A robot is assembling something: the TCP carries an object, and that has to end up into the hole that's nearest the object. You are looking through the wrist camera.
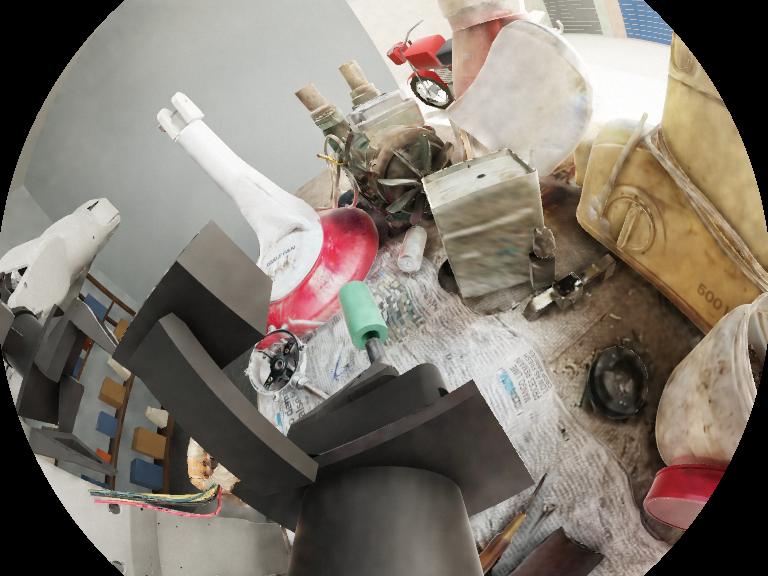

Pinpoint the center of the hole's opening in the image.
(370,337)
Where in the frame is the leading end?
(372,341)
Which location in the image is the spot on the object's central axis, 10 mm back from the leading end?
(376,352)
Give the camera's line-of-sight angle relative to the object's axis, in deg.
56 degrees
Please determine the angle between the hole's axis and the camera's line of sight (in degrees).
51 degrees
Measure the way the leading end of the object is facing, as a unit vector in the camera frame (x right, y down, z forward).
[-0.30, -0.65, 0.70]
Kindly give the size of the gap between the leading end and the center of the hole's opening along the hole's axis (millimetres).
2.4 mm
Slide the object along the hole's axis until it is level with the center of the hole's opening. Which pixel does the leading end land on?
(371,339)
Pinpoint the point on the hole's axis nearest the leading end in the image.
(371,340)
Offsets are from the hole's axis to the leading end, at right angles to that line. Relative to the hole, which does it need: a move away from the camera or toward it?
toward
